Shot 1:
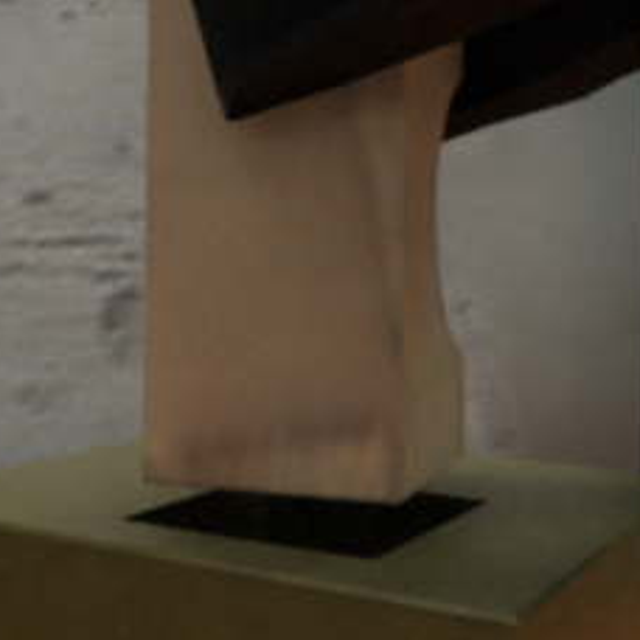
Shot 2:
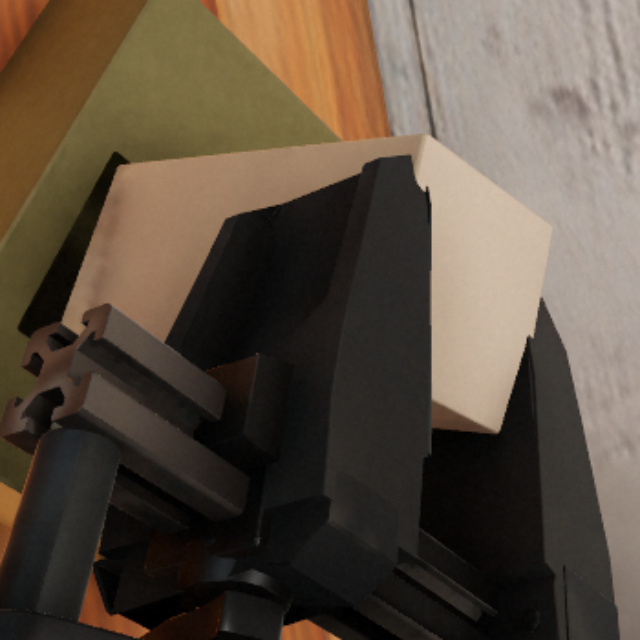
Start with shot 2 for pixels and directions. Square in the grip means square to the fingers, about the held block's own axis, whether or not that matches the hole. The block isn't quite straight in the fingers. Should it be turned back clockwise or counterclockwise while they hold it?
It should be turned back clockwise, 9 degrees.
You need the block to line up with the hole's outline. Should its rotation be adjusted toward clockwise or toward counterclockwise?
It should be adjusted toward clockwise.
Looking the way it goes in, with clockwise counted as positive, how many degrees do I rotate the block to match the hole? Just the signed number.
+9
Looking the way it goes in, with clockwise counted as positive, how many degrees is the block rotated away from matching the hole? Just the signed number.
-9
